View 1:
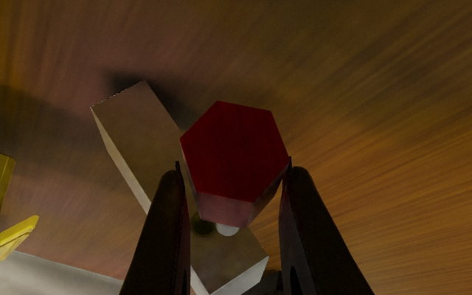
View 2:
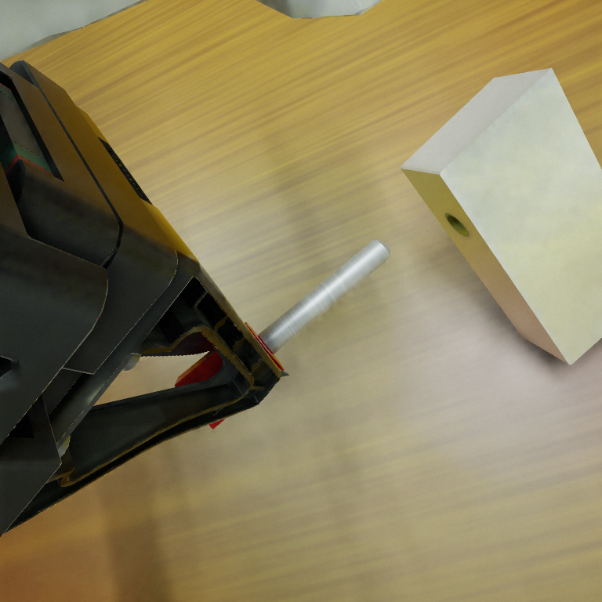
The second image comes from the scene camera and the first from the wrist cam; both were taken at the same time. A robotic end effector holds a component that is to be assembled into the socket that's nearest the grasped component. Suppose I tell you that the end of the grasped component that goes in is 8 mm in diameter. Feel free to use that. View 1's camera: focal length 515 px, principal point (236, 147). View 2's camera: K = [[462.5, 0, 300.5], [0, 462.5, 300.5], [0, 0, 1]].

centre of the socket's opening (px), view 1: (203, 223)
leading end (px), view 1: (227, 224)
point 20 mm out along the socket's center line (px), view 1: (203, 204)
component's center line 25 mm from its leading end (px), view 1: (229, 208)
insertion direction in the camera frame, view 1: [-0.04, 0.45, 0.89]
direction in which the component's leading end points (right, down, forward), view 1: [-0.03, 0.32, 0.95]
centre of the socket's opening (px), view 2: (456, 224)
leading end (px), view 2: (385, 246)
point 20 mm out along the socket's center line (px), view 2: (411, 267)
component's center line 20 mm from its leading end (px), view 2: (337, 285)
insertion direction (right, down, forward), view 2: [0.73, -0.68, -0.05]
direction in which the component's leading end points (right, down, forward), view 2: [0.77, -0.63, 0.08]
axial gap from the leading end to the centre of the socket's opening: 22 mm
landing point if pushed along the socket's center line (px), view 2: (435, 199)
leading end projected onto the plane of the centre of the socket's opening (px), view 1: (225, 243)
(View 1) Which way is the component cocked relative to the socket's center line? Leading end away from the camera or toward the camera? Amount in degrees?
9° away
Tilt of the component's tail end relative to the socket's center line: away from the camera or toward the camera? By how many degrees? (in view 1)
9° toward
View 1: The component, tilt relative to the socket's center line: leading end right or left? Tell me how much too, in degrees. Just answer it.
1° right
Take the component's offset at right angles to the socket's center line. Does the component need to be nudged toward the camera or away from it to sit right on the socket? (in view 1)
Away from it
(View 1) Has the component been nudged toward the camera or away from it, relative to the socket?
Toward it
